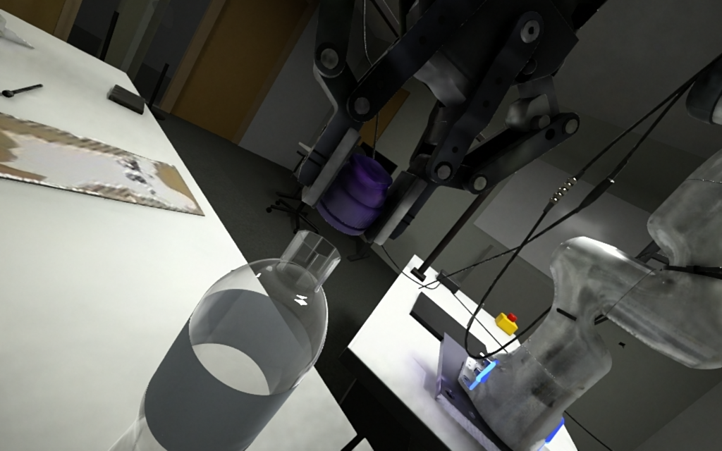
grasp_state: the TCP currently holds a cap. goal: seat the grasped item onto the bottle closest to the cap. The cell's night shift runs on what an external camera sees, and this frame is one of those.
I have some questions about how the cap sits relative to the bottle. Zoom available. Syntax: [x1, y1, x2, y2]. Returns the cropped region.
[250, 140, 420, 310]
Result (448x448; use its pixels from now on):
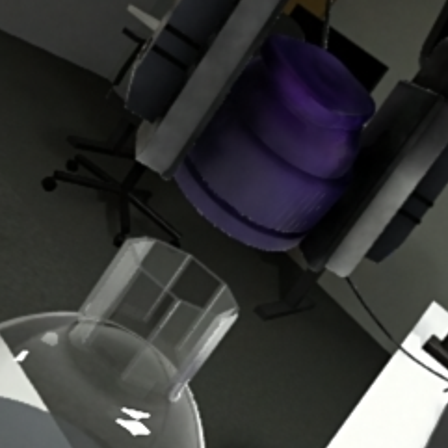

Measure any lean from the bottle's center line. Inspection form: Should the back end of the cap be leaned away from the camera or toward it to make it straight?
The back end should be leaned 18° away from the camera.

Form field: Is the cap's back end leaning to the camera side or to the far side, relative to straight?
The back end leans 18° to the camera side.

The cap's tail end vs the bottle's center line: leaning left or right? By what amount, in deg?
Right, 4°

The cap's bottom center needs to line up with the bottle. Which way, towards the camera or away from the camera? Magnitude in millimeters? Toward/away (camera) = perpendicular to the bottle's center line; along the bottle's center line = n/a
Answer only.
Away, 1.3 mm
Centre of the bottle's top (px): (184, 275)
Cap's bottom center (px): (238, 186)
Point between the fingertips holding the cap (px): (236, 208)
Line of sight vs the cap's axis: 60°
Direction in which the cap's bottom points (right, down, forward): [-0.60, 0.64, 0.49]
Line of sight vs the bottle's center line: 70°
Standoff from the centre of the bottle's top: 21.5 mm
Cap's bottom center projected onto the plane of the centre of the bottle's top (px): (176, 272)
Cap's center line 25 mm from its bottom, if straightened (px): (314, 78)
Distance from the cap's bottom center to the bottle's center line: 2.0 mm
